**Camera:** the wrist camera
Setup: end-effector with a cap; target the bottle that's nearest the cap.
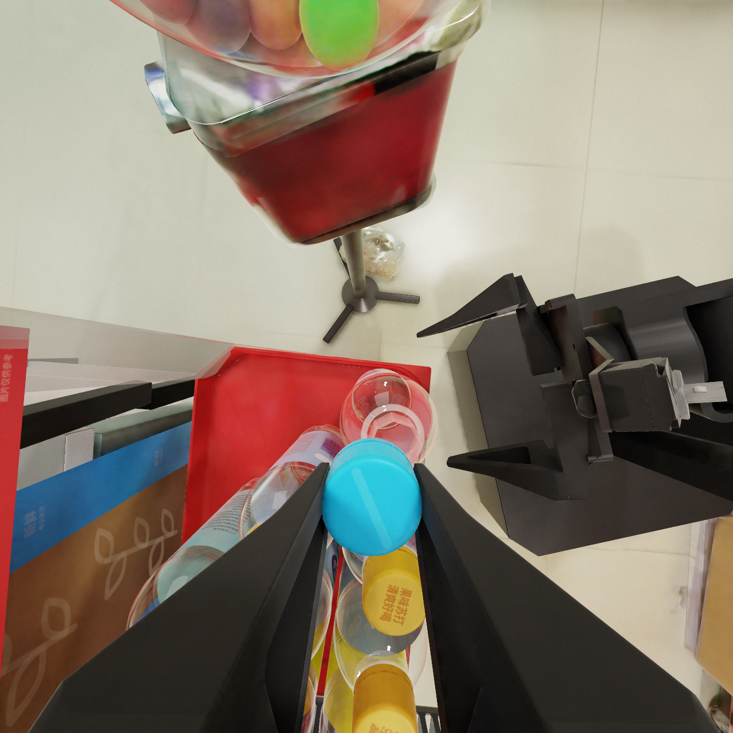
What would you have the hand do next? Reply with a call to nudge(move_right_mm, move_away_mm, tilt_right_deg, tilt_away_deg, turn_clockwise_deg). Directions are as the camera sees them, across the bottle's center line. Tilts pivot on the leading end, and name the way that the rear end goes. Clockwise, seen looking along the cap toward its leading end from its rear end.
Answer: nudge(11.1, -2.2, 0, 0, 0)
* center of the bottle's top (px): (395, 445)
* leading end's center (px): (371, 481)
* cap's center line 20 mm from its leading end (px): (371, 507)
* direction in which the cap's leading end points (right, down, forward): [0.01, -0.02, 1.00]
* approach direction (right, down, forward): [0.01, -0.02, 1.00]
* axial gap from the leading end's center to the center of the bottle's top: 31.7 mm
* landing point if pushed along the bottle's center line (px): (371, 454)
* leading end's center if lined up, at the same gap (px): (402, 470)
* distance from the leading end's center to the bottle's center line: 11.3 mm
